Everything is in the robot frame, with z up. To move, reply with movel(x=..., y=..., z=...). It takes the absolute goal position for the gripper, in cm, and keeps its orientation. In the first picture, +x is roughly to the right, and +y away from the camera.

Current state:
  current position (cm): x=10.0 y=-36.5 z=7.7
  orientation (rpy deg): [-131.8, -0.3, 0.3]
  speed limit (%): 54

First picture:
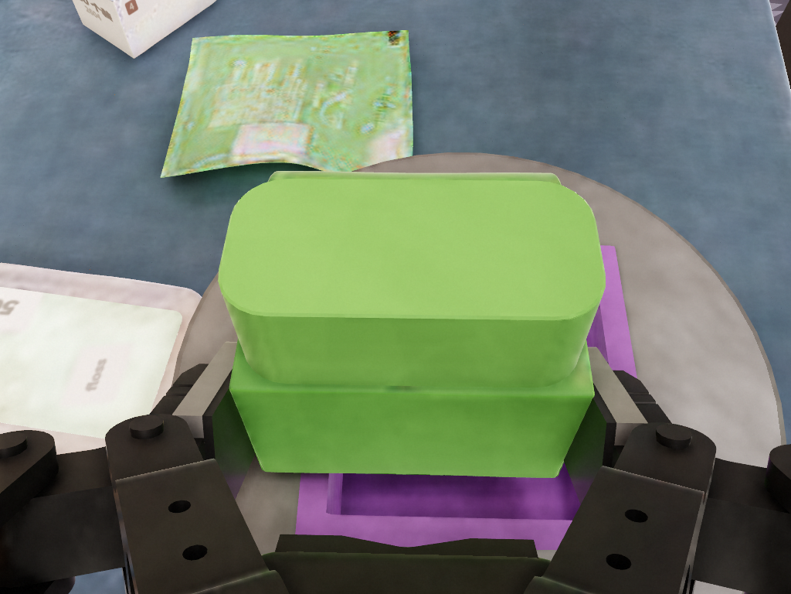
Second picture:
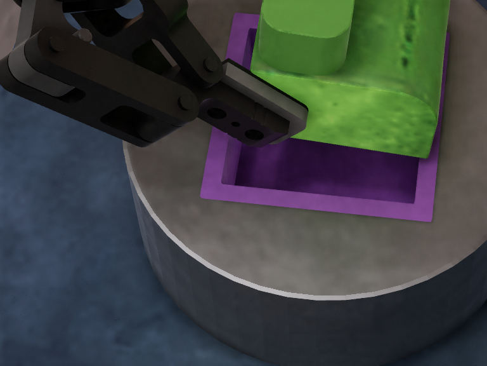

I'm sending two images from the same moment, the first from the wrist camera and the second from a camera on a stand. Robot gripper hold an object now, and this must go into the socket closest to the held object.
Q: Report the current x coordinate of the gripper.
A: 10.0 cm
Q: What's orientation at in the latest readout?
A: [-131.8, -0.3, 0.3]
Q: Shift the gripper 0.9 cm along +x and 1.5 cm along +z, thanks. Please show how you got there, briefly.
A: Now at x=10.0 y=-36.5 z=7.7
Move by x=0.9 y=0.0 z=1.5
x: 10.0 + 0.9 = 10.9
y: -36.5 + 0.0 = -36.5
z: 7.7 + 1.5 = 9.2
Answer: movel(x=10.9, y=-36.5, z=9.2)
